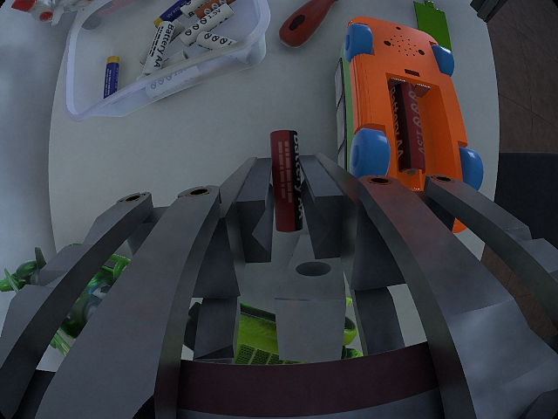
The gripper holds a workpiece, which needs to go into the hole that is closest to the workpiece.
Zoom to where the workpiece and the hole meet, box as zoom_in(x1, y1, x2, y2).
zoom_in(160, 80, 390, 310)
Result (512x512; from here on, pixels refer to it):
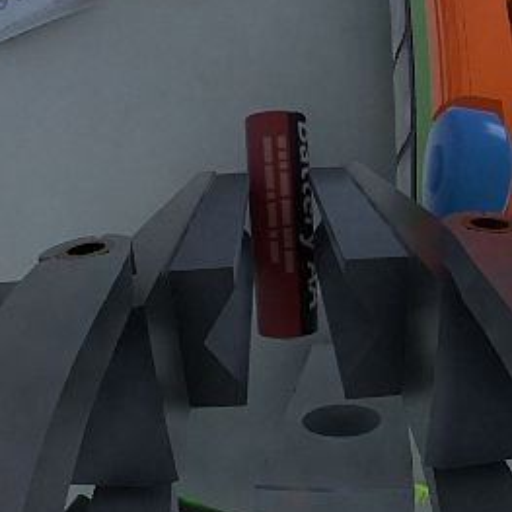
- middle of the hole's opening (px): (341, 419)
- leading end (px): (288, 337)
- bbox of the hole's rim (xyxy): [302, 404, 381, 437]
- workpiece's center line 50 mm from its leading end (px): (274, 116)
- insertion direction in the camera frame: [0.06, 0.98, 0.18]
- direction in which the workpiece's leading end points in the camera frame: [0.06, 0.99, 0.10]
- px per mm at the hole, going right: 4.2
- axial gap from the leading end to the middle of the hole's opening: 20.9 mm
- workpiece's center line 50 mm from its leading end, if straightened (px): (275, 113)
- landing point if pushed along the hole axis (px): (292, 421)
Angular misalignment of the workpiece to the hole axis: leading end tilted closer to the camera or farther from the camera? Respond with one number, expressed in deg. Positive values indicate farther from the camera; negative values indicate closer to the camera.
-4
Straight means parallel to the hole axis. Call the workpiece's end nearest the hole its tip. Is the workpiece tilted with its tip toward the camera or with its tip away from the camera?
It's tilted 4° with its tip toward the camera.
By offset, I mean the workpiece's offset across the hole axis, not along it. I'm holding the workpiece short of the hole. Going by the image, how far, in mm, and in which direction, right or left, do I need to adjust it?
11.7 mm, right
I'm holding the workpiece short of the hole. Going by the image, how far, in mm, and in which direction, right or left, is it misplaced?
11.7 mm, left
